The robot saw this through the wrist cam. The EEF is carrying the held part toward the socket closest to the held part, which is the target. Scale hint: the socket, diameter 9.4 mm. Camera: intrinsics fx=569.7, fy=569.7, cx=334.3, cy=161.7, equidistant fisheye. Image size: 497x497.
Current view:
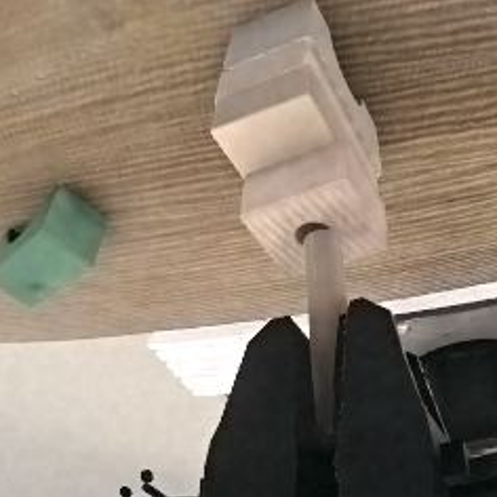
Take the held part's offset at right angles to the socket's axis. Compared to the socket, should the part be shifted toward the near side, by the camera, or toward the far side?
Toward the far side, 6 mm.
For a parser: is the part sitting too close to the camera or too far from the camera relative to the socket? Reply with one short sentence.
It is too close to the camera.
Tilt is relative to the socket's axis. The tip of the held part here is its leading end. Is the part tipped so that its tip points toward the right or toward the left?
Its tip points toward the left.
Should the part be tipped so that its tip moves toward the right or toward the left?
Its tip should move toward the right.
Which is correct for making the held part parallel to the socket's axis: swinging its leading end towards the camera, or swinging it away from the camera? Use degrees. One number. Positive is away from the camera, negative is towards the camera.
+7
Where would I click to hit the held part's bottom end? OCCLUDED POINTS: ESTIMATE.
(322, 239)
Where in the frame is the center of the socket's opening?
(313, 235)
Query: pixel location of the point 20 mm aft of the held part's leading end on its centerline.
(328, 311)
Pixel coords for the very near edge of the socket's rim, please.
(313, 223)
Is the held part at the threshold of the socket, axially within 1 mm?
No
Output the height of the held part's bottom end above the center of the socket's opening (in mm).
6
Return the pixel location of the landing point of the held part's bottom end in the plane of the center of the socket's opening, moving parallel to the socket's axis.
(322, 221)
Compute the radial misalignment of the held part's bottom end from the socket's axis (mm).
6
